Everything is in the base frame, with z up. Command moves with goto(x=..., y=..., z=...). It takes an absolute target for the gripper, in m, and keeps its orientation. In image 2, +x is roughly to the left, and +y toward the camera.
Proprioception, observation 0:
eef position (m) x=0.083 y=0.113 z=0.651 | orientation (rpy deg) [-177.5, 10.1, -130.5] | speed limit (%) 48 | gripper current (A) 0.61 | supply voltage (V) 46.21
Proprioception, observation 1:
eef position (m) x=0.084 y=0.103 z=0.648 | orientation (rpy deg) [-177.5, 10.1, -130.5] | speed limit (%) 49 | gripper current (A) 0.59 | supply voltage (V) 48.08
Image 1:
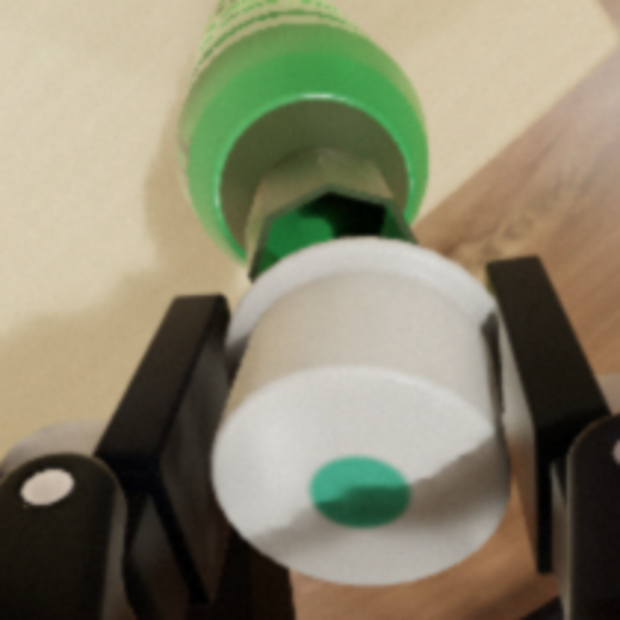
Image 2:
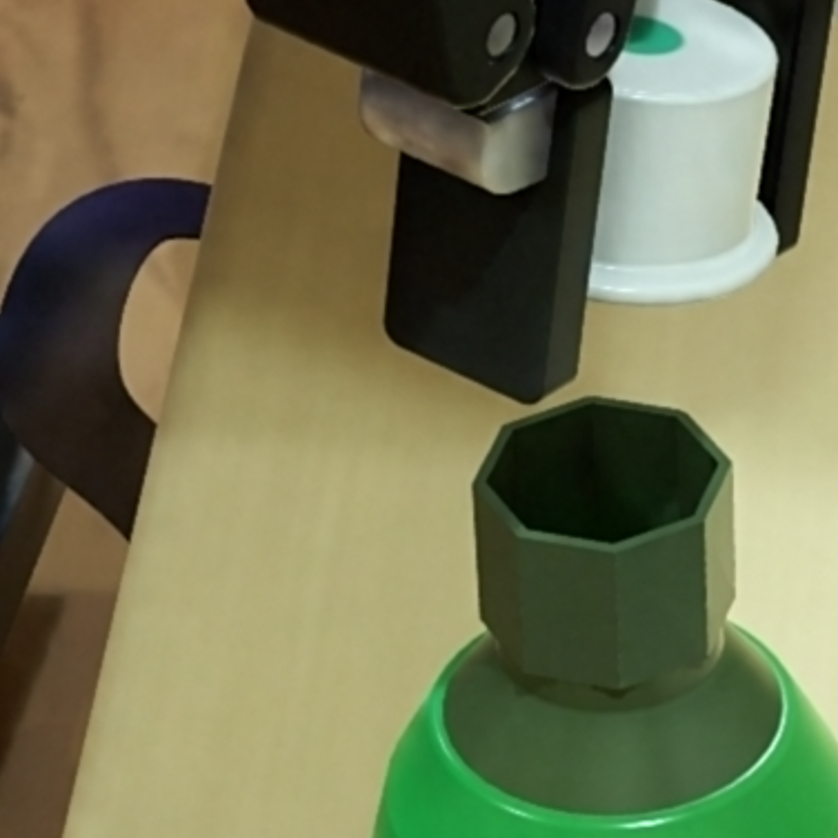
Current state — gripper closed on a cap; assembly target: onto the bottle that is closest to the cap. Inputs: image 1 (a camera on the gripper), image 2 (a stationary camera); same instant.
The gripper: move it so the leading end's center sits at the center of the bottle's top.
goto(x=0.086, y=0.101, z=0.614)

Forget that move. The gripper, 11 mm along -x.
goto(x=0.073, y=0.103, z=0.648)
